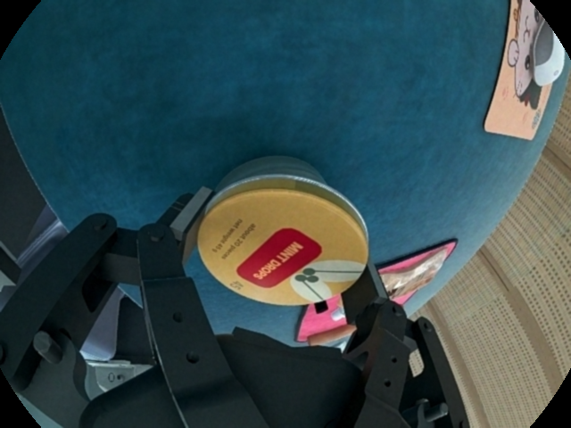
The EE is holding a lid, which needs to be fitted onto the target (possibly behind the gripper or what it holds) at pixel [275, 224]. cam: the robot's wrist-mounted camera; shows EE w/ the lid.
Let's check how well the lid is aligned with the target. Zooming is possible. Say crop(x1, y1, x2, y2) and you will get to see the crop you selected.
crop(100, 50, 440, 390)
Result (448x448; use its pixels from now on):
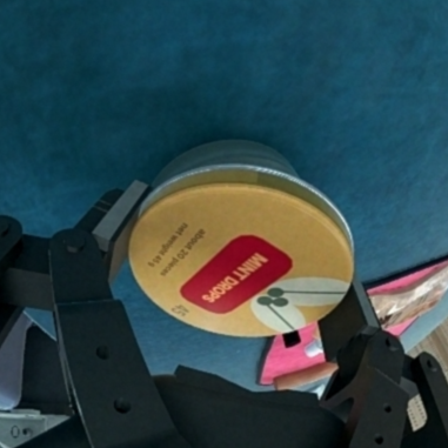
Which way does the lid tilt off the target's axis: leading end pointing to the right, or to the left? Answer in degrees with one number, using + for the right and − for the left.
18
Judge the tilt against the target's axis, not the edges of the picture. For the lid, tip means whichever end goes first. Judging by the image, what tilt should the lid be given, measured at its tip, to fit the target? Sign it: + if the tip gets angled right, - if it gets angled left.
-18°
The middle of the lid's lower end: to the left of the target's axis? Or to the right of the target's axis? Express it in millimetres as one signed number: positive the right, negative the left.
-0.5
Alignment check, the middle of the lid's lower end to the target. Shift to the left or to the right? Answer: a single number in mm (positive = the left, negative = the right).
-0.5
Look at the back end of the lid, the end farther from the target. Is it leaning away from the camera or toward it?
Toward it
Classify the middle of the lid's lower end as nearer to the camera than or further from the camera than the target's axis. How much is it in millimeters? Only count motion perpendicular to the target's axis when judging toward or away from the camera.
11.6 mm nearer
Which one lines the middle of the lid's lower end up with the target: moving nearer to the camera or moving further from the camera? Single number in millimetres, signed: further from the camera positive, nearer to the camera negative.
11.6
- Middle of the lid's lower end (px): (240, 263)
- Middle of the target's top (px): (230, 229)
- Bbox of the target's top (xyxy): [144, 156, 309, 279]
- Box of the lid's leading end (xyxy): [132, 163, 353, 321]
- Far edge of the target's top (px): (244, 273)
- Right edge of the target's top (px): (309, 204)
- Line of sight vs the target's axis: 48 degrees
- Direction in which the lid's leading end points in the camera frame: [0.08, -0.62, 0.78]
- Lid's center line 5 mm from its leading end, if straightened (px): (244, 275)
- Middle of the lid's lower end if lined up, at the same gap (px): (246, 279)
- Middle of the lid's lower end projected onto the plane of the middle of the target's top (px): (223, 211)
